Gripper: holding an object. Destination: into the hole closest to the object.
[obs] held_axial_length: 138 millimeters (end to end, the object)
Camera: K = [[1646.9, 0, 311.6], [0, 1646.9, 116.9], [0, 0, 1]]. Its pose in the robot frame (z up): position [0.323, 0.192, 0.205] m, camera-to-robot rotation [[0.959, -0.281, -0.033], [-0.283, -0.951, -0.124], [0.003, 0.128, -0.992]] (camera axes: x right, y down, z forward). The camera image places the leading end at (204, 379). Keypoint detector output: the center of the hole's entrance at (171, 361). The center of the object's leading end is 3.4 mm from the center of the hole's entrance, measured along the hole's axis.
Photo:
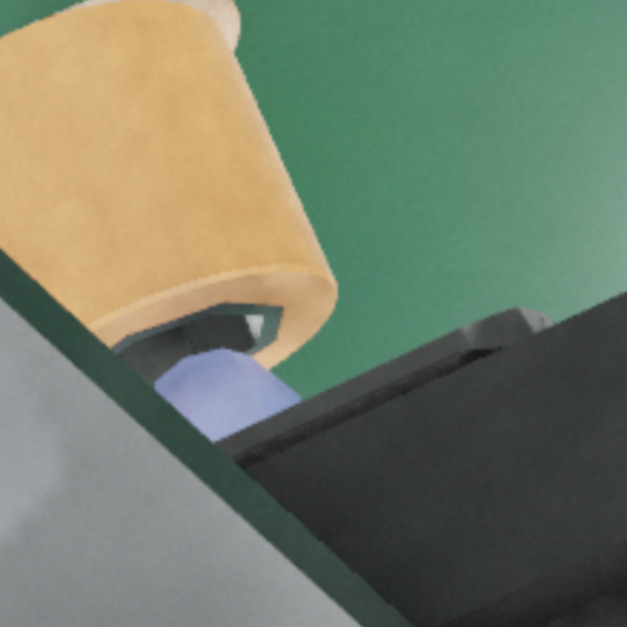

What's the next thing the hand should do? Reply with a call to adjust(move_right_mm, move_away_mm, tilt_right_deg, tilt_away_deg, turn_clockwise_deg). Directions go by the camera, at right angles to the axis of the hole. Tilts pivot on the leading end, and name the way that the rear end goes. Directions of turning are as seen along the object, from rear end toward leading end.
adjust(-2.2, 1.7, 3, 14, 0)

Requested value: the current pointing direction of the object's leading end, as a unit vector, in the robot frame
[-0.12, 0.70, -0.70]

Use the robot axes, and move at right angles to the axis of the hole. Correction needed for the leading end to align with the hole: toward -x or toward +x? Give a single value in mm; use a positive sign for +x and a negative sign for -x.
-2.4

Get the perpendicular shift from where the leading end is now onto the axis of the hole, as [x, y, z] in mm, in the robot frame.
[-2.4, -1.0, -1.1]
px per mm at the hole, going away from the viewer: 3.2
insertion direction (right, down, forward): [-0.38, -0.83, 0.41]
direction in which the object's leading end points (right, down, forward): [-0.31, -0.72, 0.61]
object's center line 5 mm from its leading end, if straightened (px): (223, 427)
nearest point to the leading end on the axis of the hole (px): (184, 393)
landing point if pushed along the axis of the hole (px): (191, 347)
